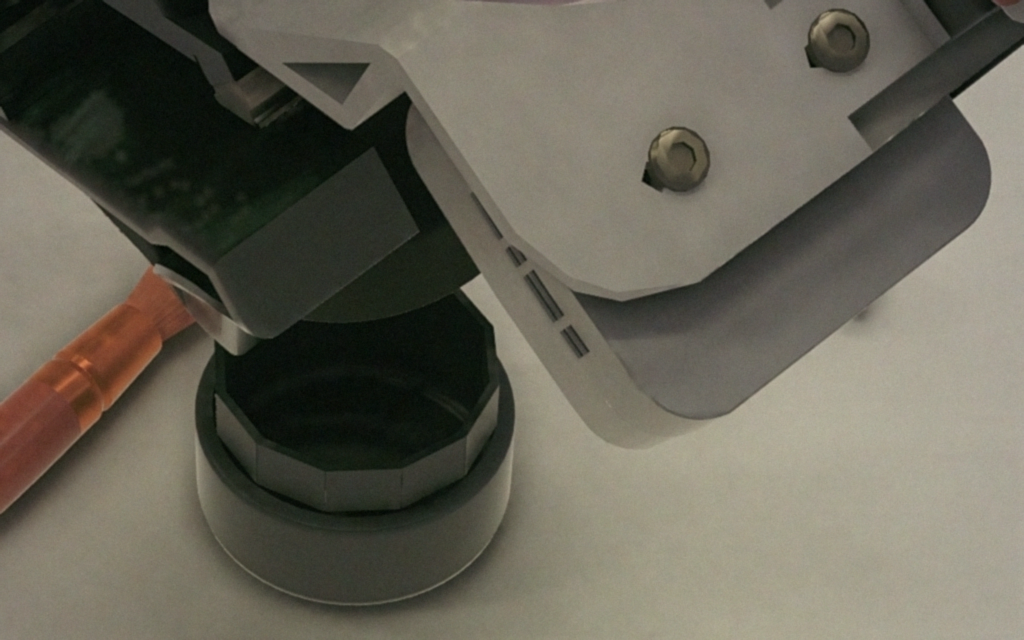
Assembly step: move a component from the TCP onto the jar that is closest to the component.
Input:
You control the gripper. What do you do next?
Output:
Swing the component's upper end 16 deg right, pivoting on its bottom. Move the component 2 mm left and 2 mm towards the camera. Then slide it straight on.
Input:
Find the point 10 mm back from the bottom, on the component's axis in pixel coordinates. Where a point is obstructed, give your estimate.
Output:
(357, 141)
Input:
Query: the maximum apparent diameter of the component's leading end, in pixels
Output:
348
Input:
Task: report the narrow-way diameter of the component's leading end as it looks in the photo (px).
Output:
244
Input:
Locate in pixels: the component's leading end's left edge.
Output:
(209, 218)
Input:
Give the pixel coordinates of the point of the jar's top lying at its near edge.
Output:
(353, 473)
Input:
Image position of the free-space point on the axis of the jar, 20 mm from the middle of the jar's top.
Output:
(357, 266)
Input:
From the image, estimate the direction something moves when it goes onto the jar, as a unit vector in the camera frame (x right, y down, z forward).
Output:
[-0.05, 0.65, 0.76]
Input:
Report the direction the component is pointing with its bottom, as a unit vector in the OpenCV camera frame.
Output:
[0.22, 0.64, 0.74]
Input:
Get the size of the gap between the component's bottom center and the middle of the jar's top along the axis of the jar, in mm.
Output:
34
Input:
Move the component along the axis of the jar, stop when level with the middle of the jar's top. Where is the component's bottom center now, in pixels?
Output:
(372, 348)
